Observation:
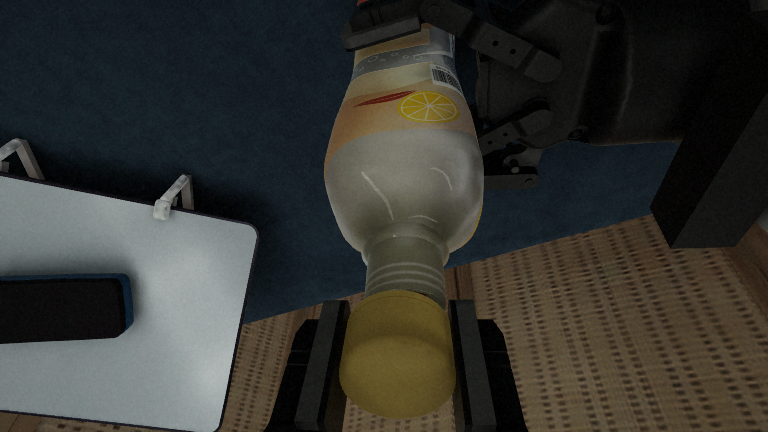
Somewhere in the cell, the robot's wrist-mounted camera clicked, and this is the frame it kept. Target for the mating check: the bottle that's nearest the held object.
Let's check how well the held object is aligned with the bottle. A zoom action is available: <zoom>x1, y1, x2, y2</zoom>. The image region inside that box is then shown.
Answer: <zoom>300, 250, 470, 420</zoom>
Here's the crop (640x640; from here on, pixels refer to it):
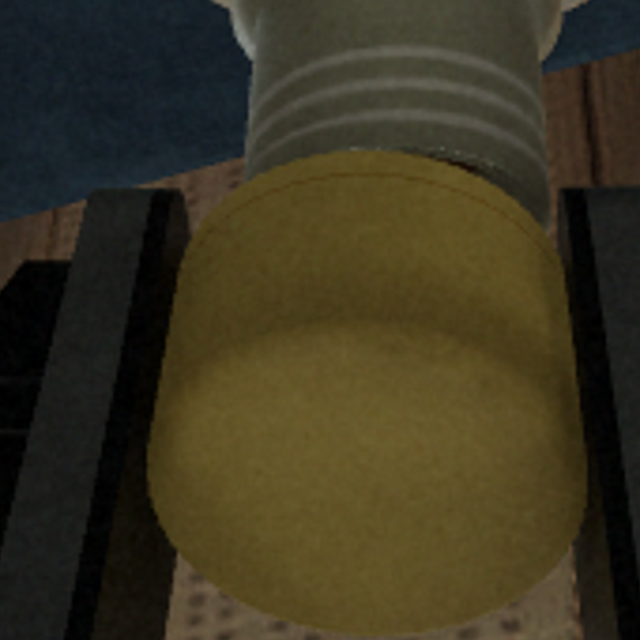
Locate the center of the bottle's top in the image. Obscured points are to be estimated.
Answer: (395, 226)
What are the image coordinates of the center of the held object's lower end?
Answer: (372, 303)
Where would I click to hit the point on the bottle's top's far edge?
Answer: (394, 299)
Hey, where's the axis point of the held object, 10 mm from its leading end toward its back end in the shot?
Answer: (368, 402)
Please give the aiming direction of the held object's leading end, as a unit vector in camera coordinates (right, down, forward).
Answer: [0.06, -0.47, 0.88]
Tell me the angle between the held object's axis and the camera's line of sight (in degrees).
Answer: 44°
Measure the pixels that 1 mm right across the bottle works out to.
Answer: 12.1
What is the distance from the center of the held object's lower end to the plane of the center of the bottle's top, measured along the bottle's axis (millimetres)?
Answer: 8 mm
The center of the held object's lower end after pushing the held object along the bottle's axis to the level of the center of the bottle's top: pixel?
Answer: (373, 214)
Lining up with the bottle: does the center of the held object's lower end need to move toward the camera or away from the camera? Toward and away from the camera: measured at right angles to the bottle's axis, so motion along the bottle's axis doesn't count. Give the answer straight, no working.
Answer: away
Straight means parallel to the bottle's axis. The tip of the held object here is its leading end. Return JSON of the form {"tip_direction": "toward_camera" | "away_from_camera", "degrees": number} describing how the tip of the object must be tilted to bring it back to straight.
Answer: {"tip_direction": "toward_camera", "degrees": 19}
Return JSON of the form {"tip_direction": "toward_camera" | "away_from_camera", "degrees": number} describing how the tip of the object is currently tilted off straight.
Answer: {"tip_direction": "away_from_camera", "degrees": 19}
